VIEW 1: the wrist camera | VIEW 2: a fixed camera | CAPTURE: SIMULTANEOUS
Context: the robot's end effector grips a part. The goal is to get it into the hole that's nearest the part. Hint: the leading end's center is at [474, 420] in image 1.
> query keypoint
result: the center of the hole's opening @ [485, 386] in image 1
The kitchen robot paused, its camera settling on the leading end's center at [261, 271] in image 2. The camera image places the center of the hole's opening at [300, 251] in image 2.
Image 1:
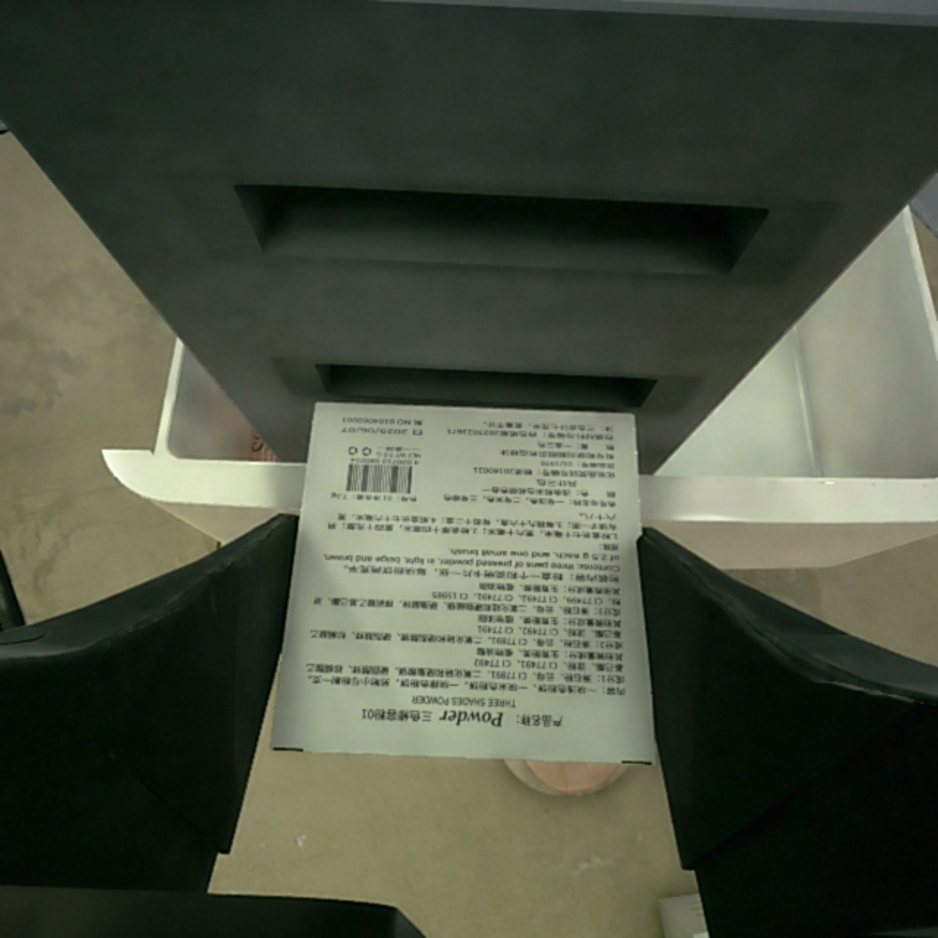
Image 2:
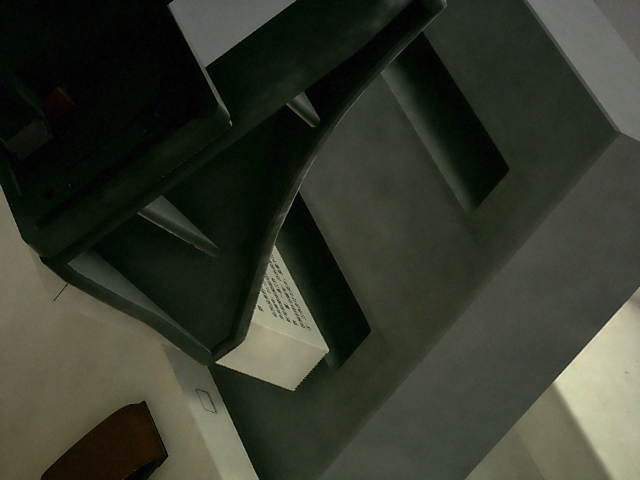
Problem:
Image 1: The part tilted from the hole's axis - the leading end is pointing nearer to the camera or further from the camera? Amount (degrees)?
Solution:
Further, 2°

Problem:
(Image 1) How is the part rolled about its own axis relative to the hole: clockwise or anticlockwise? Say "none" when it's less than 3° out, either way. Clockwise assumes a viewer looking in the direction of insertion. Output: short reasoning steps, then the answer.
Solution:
Across its leading end, its midline runs from [321, 414] to [627, 425]
Matched to the hole, that would run from [320, 414] to [627, 426]
So it's rolled about 0°
Final answer: none

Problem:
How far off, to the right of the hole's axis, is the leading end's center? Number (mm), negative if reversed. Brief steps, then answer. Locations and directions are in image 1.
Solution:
Leading end at [474, 420], hole at [485, 386]
Gap along the axis ≈ 4.1 mm
Pushed straight in, it lands at [474, 405]
Its miss has a component of 9.4 px to the left
Scale that way ≈ 4.06 px/mm
Offset = 9.4 / 4.06 = 2.3 mm
Final answer: -2.3

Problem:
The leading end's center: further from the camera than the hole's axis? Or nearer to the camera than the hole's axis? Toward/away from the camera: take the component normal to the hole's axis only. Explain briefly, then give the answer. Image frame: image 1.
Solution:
Image 1: leading end at [474, 420], hole at [485, 386]
Image 2: leading end at [261, 271], hole at [300, 251]
Let g be the gap along the axis, d the offset away from image 1's camera, and s the offset to the right in image 1
s ≈ -2.3 mm
In image 1 it looks 8.4 mm out along the axis: 0.9 g + 0.44 d = 8.4
In image 2 it looks 8.5 mm across the axis (down is positive): 0.89 d + 0.47 s = 8.5
Solving: g = 4.1 mm, d = 10.8 mm
Final answer: Further
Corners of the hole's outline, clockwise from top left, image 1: [313, 363], [659, 378], [640, 408], [327, 393]
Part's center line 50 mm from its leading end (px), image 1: [467, 622]
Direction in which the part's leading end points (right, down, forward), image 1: [0.04, -0.94, 0.35]
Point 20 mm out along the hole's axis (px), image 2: [242, 228]
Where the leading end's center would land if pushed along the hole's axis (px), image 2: [273, 275]

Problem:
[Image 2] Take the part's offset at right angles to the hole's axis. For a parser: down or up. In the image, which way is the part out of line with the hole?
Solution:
down

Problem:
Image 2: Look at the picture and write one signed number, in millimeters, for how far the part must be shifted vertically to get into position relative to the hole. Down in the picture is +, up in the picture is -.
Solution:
-8.4 mm
